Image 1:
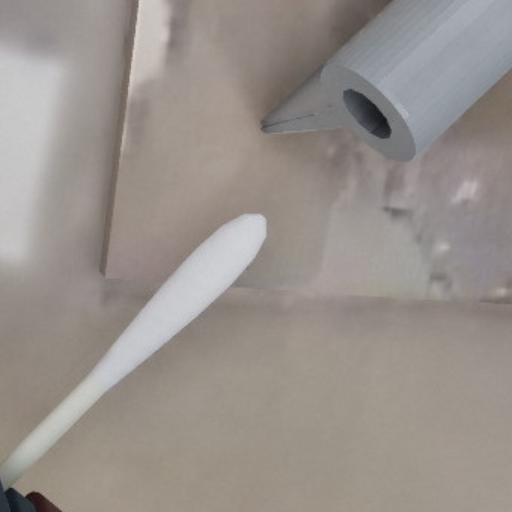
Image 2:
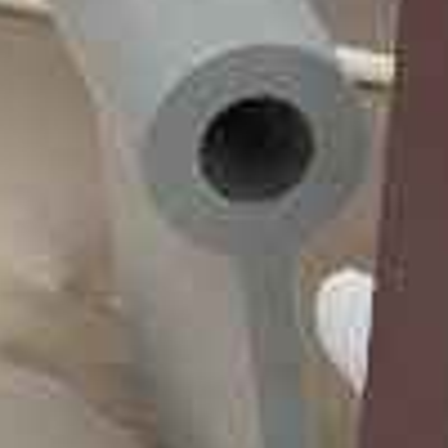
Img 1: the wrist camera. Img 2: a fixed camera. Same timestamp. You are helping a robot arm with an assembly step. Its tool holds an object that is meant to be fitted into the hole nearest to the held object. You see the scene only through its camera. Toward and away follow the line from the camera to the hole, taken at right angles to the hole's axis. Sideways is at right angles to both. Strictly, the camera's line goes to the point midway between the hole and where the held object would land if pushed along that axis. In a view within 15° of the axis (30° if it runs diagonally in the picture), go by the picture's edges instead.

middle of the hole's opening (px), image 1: [366, 114]
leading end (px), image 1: [262, 217]
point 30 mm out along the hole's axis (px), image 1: [137, 326]
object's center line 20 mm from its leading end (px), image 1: [116, 364]
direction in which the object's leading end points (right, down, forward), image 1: [0.70, -0.69, 0.15]
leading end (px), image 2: [340, 290]
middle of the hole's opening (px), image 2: [257, 150]
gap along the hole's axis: 14 mm
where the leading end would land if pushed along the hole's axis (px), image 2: [279, 179]
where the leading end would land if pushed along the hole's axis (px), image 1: [364, 123]
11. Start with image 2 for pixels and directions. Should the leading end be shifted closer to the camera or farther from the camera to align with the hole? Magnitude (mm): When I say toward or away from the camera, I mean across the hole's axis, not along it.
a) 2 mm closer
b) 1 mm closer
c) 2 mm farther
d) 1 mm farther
a
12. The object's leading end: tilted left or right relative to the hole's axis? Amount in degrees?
3 deg left
